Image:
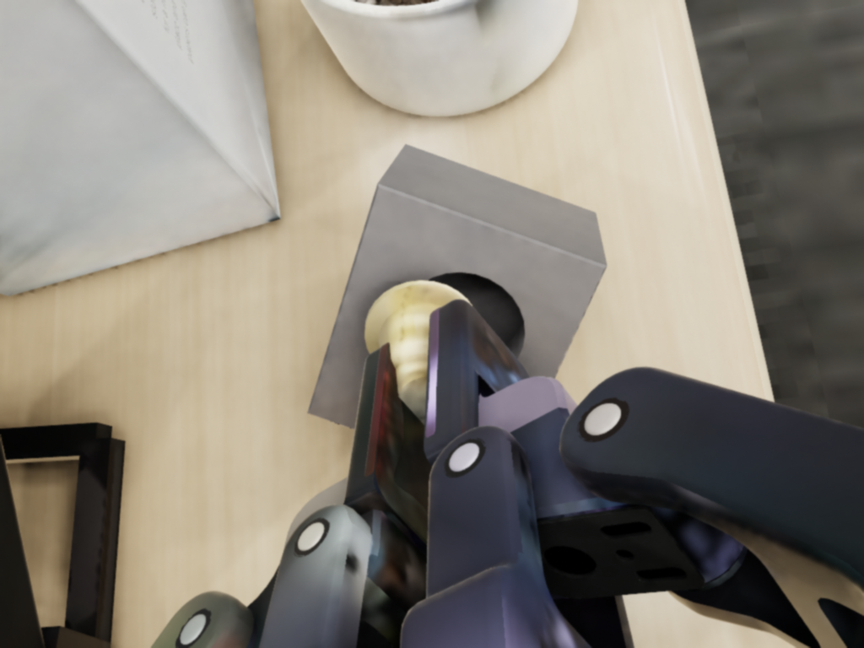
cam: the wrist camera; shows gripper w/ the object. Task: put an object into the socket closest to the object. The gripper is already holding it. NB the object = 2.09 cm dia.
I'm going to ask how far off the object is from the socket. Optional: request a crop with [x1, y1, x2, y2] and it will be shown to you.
[290, 170, 630, 510]
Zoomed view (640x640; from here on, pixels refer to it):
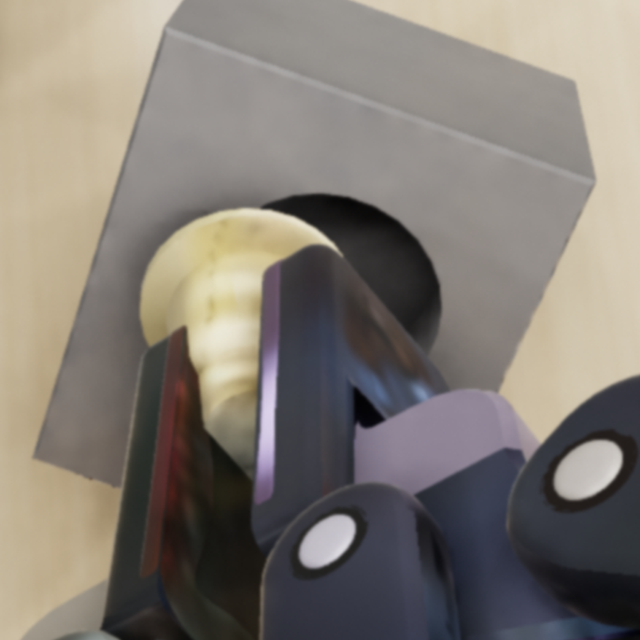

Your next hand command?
Swing the object's tail end 9° left and 4° toward the camera, pivoting on its leading end. Shift the object 6.9 mm right. Then push it straight in.

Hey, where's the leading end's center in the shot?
(248, 304)

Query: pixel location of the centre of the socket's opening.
(321, 305)

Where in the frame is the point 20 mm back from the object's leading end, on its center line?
(247, 426)

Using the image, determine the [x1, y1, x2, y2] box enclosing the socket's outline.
[203, 193, 441, 409]

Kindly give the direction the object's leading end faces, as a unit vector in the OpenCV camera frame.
[-0.01, -0.51, 0.86]

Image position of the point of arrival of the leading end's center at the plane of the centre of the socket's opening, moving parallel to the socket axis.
(253, 290)

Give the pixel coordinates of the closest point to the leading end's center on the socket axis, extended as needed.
(318, 319)
